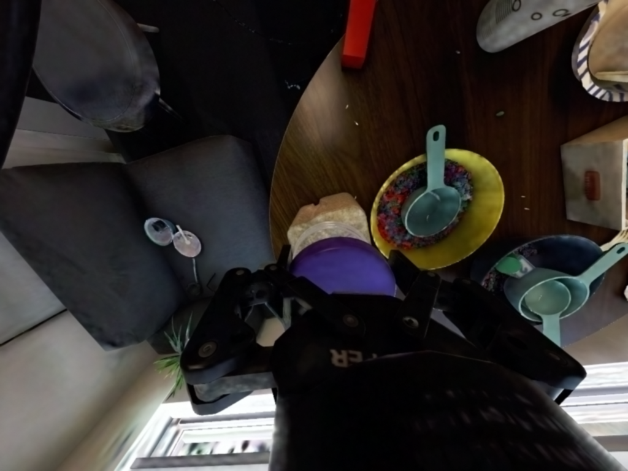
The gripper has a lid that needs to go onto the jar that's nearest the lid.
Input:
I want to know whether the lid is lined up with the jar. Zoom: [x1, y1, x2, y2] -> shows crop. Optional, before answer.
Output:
[240, 140, 420, 320]
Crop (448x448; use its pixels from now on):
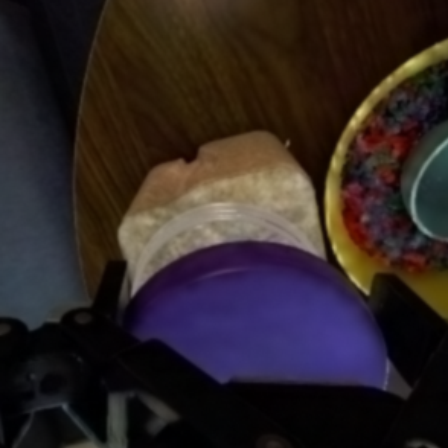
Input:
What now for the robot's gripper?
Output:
Tilt the lid's rear end 3° left and 5° closer to the camera, pivoting on its leading end. Move the lid 3.8 mm left. Then push it straight on.
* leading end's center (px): (243, 357)
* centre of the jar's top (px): (229, 311)
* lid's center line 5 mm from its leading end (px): (244, 367)
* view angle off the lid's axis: 41°
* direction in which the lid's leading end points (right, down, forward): [-0.01, -0.44, 0.90]
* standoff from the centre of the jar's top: 35.8 mm
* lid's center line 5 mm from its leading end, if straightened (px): (244, 366)
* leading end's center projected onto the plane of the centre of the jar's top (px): (237, 308)
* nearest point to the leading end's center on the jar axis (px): (233, 361)
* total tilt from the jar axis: 6°
